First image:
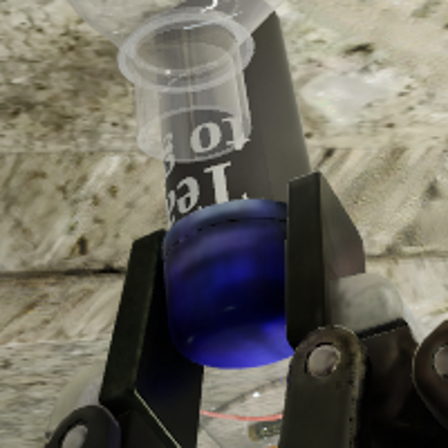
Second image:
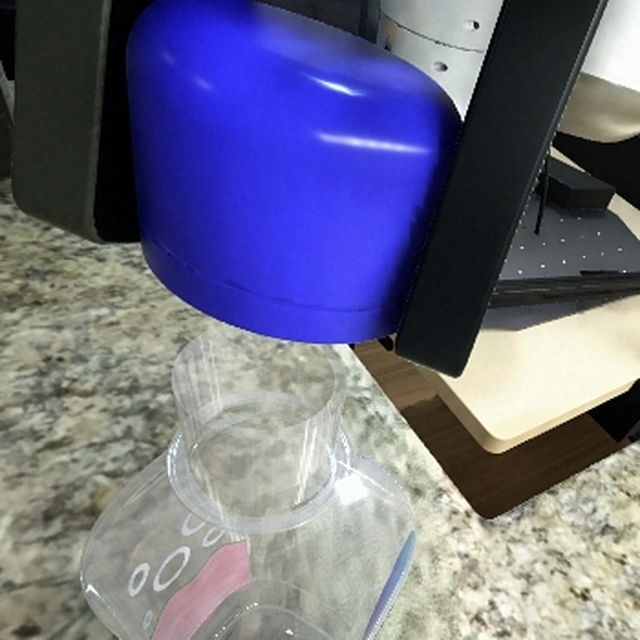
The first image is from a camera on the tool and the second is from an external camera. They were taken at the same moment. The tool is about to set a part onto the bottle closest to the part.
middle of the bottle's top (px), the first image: (194,135)
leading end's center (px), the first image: (238,237)
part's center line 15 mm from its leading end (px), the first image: (247,314)
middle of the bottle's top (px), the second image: (263,374)
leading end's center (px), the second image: (297,262)
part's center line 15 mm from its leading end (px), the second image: (313,117)
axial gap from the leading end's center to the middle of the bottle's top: 23.7 mm
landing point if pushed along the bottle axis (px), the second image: (290,400)
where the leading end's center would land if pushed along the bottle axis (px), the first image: (223,131)

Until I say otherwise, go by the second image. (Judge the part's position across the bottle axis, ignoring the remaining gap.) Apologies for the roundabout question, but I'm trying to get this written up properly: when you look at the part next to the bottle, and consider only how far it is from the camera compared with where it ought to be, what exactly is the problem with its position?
It's too close to the camera

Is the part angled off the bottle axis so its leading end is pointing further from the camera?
no

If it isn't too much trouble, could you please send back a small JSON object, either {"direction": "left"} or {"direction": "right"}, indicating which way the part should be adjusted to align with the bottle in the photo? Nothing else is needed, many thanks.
{"direction": "left"}

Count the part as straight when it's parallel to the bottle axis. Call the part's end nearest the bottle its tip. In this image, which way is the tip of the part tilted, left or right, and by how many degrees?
Left, 3 degrees

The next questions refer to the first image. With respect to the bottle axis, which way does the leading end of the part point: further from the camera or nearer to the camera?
further

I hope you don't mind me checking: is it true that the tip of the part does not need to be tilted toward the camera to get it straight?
No
